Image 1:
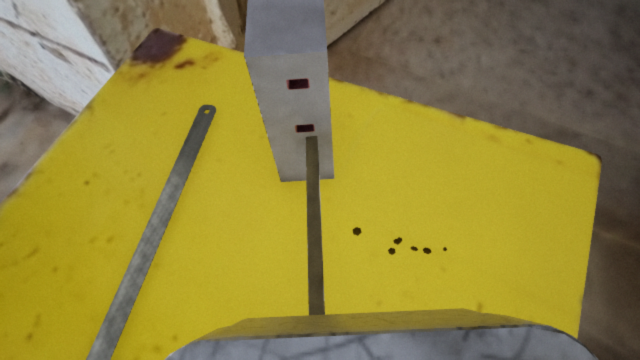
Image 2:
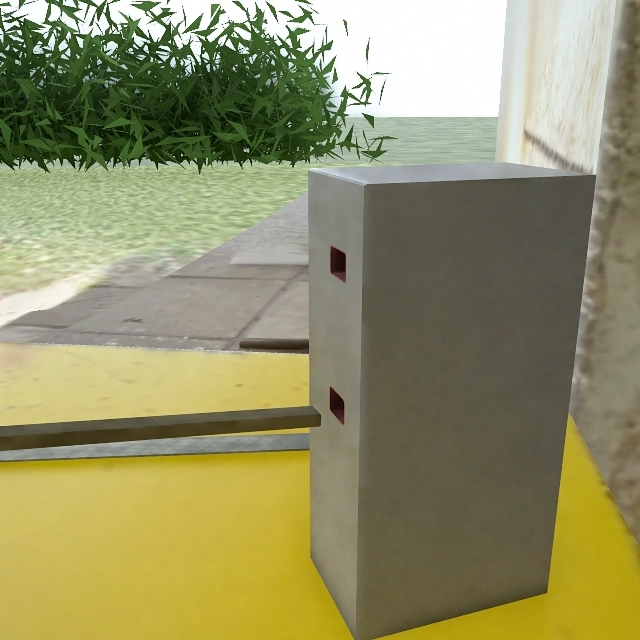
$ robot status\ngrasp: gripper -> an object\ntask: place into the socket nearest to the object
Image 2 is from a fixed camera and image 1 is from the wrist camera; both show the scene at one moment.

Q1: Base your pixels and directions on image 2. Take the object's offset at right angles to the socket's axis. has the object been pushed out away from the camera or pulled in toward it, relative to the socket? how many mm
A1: pulled in toward the camera, 3 mm
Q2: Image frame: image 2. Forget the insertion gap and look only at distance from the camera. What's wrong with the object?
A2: Too close to the camera.
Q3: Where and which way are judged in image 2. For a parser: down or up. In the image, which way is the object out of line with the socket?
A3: down
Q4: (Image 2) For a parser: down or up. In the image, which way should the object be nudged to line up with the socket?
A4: up
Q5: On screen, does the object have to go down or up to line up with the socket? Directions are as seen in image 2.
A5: Up
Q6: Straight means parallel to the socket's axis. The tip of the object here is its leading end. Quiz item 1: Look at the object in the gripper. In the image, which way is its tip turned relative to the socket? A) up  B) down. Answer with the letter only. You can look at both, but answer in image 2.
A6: B
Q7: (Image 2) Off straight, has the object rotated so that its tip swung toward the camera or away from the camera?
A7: Away from the camera
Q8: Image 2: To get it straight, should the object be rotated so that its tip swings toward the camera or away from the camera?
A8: Toward the camera
